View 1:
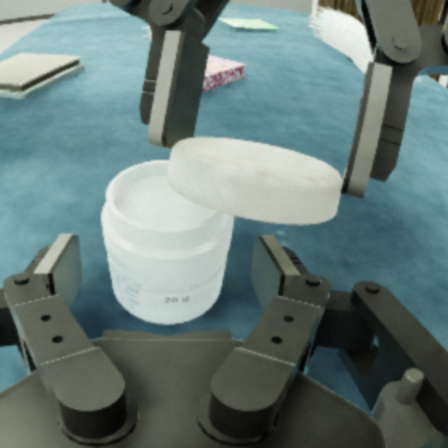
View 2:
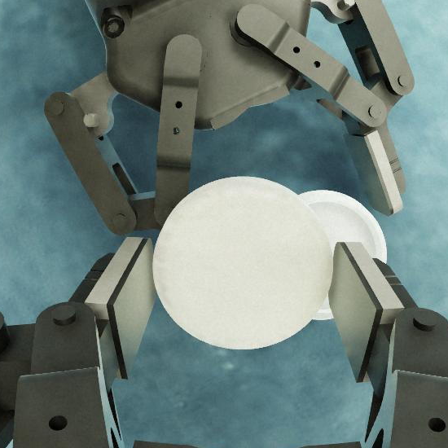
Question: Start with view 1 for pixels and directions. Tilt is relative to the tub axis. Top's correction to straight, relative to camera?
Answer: 18° toward the camera.
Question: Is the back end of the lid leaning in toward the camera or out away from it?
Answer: away
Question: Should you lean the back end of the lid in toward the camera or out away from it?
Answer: toward
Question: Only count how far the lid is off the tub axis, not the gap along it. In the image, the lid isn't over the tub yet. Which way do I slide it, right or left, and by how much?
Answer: Left, 28.4 mm
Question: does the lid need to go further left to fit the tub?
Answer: yes
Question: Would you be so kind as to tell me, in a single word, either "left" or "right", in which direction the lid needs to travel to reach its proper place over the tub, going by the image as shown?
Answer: left
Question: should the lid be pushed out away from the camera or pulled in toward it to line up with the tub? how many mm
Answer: pushed out away from the camera, 8.9 mm
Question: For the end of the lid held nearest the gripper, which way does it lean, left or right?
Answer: right
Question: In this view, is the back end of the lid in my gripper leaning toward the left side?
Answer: No
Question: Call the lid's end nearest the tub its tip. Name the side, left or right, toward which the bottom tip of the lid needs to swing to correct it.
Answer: right
